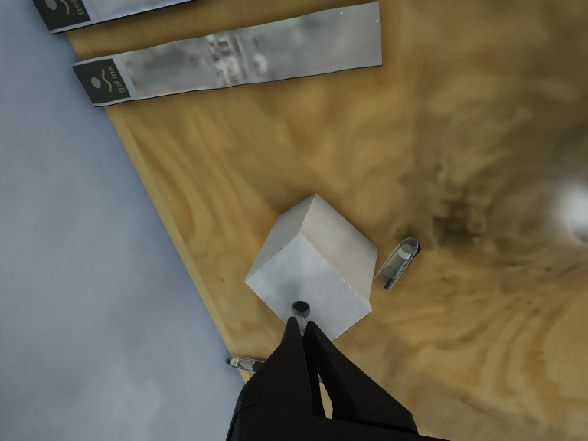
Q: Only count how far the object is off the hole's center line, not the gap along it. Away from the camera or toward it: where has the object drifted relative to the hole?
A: Away from it
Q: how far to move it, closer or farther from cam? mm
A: closer, 4.8 mm
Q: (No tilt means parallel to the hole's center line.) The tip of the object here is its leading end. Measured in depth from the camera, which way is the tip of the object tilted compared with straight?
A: Away from the camera
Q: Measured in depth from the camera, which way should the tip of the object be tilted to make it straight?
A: Toward the camera
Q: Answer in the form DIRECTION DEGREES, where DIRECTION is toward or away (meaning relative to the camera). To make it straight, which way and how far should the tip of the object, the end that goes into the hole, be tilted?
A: toward 8
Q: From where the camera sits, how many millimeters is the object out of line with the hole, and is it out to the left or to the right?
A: 1.2 mm, to the left
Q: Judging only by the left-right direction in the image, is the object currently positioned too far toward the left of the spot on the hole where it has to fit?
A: Yes
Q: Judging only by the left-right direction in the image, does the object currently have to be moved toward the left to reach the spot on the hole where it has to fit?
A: No
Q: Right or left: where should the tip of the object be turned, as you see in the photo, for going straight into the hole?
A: right
